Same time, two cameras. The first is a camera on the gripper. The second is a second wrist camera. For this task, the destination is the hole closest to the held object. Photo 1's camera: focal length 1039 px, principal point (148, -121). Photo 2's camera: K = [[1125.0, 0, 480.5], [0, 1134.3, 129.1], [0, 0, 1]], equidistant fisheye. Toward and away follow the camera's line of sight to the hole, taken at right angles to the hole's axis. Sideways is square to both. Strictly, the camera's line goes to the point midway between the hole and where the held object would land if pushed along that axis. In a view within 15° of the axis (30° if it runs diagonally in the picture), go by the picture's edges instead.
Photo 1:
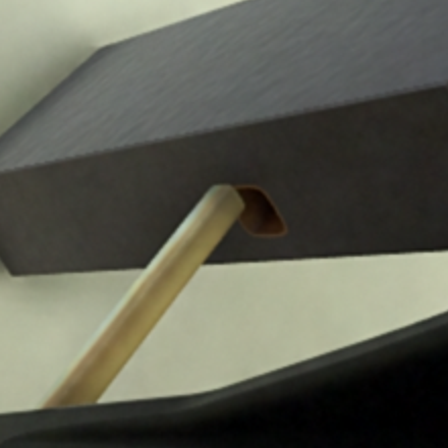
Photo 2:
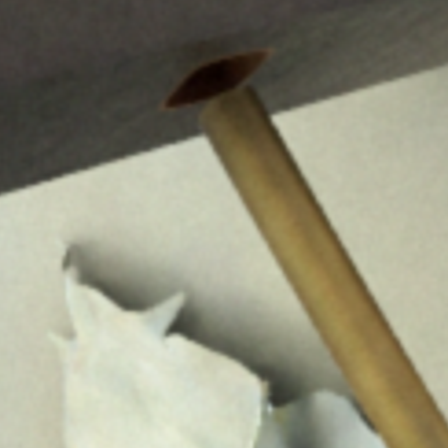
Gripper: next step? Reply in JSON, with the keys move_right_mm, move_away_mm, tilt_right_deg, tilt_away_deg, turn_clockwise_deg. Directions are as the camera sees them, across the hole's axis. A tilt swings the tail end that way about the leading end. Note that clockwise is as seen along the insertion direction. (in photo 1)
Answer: {"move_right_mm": 3.8, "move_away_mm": -0.3, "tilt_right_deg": -1, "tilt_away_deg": -3, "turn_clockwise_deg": 0}
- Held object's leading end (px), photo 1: (228, 196)
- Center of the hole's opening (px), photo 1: (255, 211)
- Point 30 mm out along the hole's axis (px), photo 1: (116, 387)
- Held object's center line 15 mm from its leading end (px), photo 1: (163, 280)
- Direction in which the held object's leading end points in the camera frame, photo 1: [0.59, -0.49, 0.64]
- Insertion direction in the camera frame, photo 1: [0.59, -0.44, 0.68]
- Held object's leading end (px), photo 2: (224, 101)
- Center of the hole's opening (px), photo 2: (216, 79)
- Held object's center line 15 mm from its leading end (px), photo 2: (319, 269)
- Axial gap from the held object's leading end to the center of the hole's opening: 1 mm
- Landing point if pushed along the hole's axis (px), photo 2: (220, 93)
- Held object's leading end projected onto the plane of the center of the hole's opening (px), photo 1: (231, 192)
